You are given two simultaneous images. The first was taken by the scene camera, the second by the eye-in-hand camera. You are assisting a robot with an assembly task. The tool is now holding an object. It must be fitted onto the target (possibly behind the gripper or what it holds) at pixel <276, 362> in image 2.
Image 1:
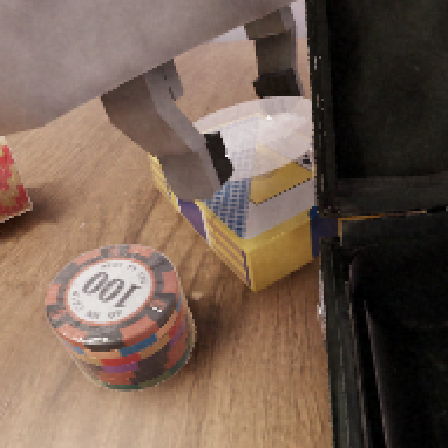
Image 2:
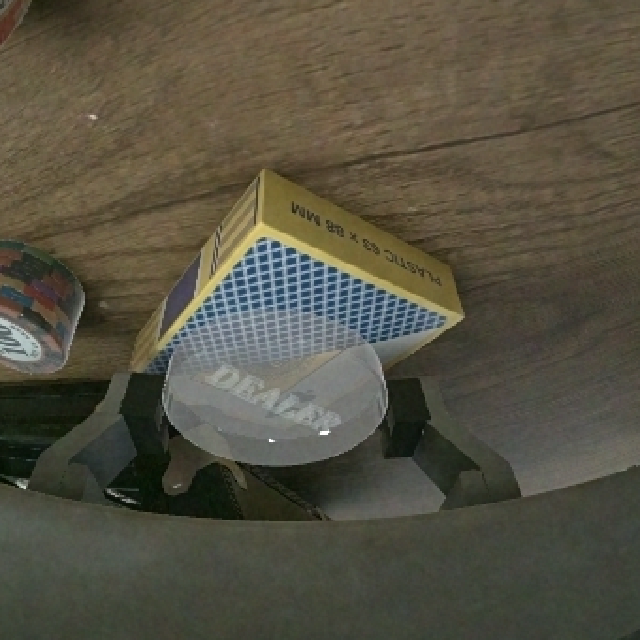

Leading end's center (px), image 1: [250, 145]
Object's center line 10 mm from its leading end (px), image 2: [275, 414]
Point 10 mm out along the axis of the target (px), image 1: [251, 141]
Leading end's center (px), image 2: [275, 385]
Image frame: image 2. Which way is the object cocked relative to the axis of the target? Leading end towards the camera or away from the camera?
Away
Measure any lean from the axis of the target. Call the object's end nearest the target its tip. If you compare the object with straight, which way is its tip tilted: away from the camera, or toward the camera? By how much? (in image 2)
Away from the camera, 10.6 degrees
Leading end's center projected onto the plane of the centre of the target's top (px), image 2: [275, 360]
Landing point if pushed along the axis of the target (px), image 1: [252, 163]
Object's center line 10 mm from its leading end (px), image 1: [243, 123]
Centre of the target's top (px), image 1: [254, 162]
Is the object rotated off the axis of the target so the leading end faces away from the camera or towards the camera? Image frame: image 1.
Towards
